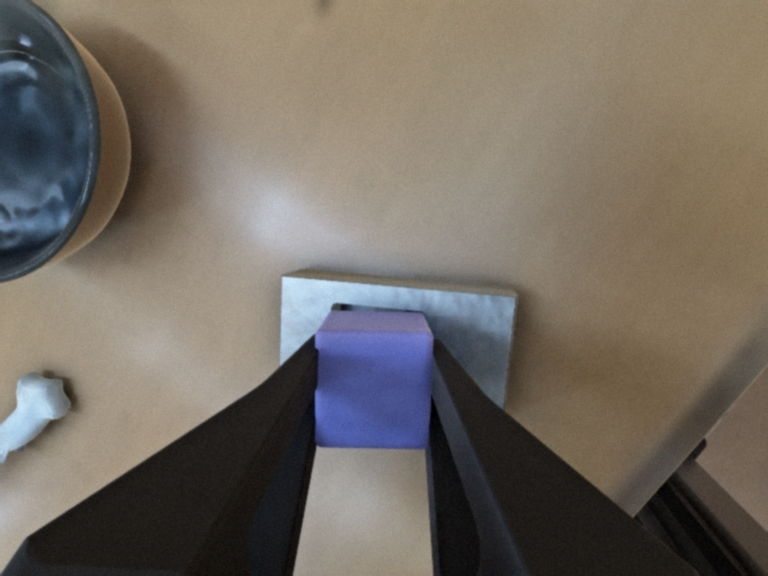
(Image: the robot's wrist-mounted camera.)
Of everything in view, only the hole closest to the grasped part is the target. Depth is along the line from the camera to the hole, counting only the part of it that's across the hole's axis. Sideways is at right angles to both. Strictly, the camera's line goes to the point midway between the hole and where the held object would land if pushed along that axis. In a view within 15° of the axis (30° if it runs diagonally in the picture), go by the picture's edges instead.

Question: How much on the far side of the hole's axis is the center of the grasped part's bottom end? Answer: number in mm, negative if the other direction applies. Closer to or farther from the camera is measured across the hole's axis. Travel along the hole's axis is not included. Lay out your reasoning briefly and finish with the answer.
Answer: Leading end at (375, 359), hole at (375, 357)
Gap along the axis ≈ 3.2 mm
Pushed straight in, it lands at (377, 356)
Its miss has a component of 1.5 px towards the camera
Scale that way ≈ 3.05 px/mm
Offset = 1.5 / 3.05 = 0.5 mm
So: -0.5

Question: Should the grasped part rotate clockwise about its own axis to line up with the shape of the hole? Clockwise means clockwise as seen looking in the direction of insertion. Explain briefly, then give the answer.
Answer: Across its leading end, its midline runs from (328, 358) to (421, 360)
Matched to the hole, that would run from (328, 356) to (421, 362)
So it's rolled about 2° counterclockwise
So: yes

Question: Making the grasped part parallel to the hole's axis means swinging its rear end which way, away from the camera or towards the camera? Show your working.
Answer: Leading end at (375, 359)
20 mm back along its center line: (373, 383)
If it were straight, that would be at (360, 383)
The difference has a component of 6.9 px towards the camera
At about 3.63 px/mm, that's 6.9 / 3.63 = 1.9 mm
Its rear end leans asin(1.9 / 20) = 5° that way, so its leading end points away from the camera
So: away

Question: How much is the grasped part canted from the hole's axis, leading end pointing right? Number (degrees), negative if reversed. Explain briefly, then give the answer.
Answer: Leading end at (375, 359)
20 mm back along its center line: (373, 383)
If it were straight, that would be at (360, 383)
The difference has a component of 11.2 px right
At about 3.91 px/mm, that's 11.2 / 3.91 = 2.9 mm
Its rear end leans asin(2.9 / 20) = 8° that way, so its leading end points left
So: -8

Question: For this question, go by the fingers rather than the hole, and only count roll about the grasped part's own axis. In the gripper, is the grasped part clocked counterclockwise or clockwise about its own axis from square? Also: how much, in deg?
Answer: counterclockwise, 2 deg

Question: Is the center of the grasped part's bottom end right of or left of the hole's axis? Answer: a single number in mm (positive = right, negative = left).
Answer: 0.3

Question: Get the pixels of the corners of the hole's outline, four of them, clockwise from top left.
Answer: (331, 302), (427, 311), (419, 411), (326, 398)

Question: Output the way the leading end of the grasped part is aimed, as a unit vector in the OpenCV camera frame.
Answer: [0.00, -0.14, 0.99]
